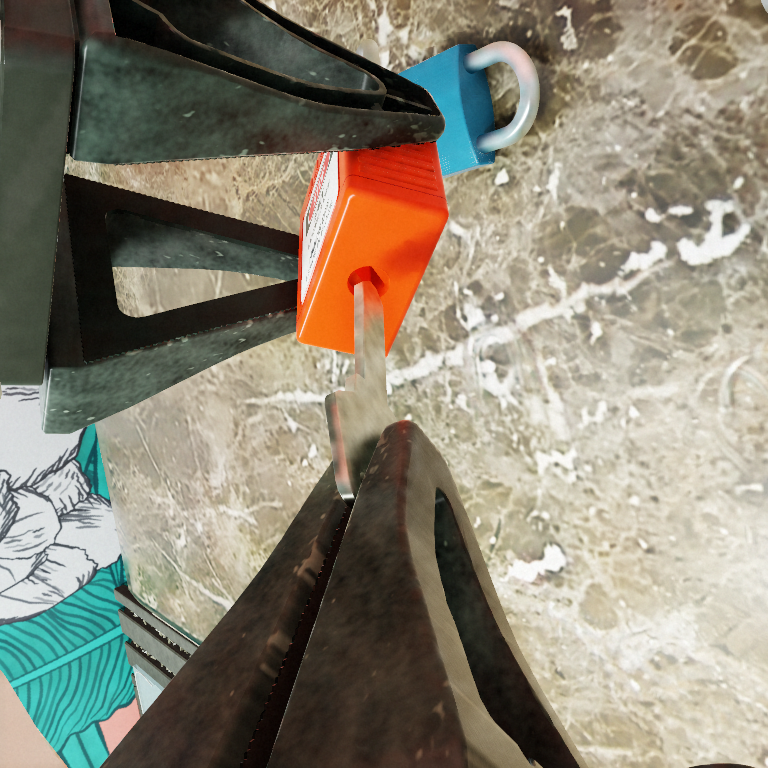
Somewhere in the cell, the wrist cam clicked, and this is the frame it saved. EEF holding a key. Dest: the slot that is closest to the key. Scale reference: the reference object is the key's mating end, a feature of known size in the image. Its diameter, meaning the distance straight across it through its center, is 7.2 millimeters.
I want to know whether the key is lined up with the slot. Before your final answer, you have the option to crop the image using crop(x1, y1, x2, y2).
crop(260, 220, 480, 440)
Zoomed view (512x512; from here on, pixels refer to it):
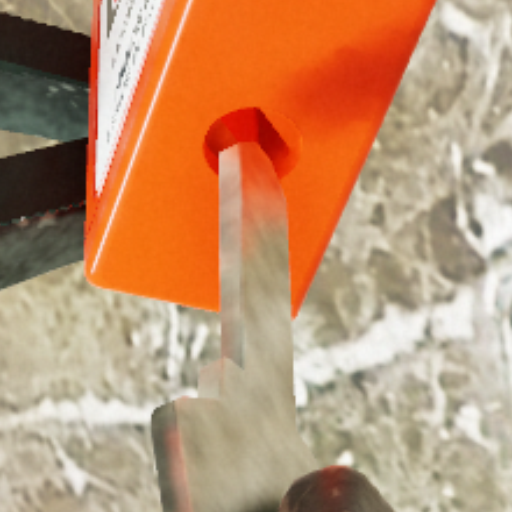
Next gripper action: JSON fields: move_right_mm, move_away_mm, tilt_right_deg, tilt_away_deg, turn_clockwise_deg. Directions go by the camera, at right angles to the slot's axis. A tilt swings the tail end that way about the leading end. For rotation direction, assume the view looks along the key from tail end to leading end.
{"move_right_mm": 0.1, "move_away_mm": 2.9, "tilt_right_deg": 1, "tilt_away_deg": 0, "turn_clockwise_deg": 0}
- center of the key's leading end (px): (252, 155)
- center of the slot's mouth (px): (252, 147)
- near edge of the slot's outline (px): (250, 106)
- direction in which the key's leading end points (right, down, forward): [-0.03, -0.70, 0.72]
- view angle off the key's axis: 38 degrees
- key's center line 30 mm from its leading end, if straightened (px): (268, 419)
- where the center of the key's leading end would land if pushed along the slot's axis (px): (250, 119)
